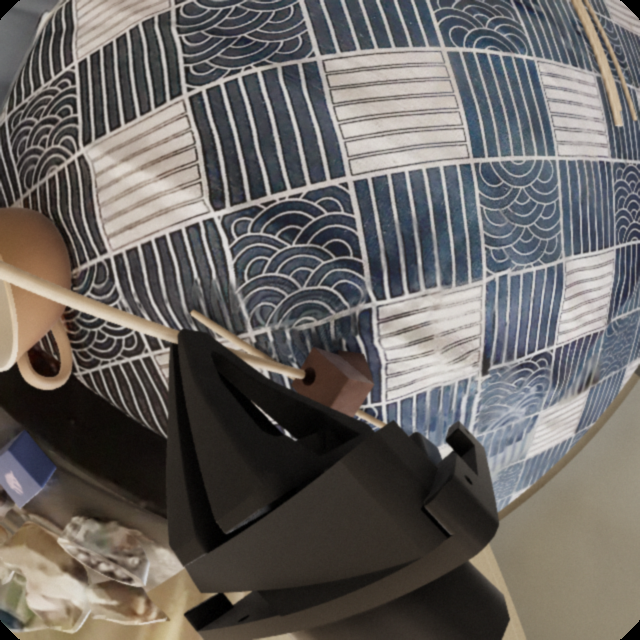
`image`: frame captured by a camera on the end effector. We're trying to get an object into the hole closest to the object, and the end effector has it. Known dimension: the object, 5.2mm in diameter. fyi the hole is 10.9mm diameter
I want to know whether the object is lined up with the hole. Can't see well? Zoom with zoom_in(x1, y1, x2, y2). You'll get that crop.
zoom_in(250, 320, 350, 420)
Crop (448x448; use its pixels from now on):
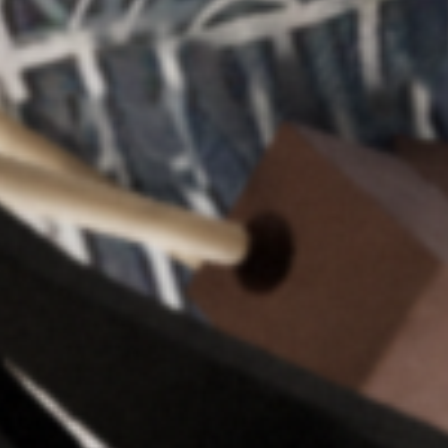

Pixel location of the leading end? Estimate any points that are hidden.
[234, 244]

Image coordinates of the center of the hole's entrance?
[263, 253]

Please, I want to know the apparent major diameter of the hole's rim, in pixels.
85 px

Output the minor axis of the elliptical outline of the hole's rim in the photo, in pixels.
59 px

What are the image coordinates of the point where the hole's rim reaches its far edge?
[234, 246]

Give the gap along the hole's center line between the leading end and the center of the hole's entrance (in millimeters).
2.4 mm

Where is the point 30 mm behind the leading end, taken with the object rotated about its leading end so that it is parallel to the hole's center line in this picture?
[41, 197]

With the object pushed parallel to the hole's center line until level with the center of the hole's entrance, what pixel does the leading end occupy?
[248, 247]

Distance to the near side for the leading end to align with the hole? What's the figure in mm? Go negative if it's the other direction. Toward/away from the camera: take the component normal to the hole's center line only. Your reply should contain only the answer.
+2.9

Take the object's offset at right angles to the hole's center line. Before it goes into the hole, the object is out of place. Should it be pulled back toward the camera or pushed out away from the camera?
Pulled back

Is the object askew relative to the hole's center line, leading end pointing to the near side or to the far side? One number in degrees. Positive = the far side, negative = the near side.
+7

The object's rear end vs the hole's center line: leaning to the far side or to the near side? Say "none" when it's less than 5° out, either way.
near side

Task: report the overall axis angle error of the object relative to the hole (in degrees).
8°
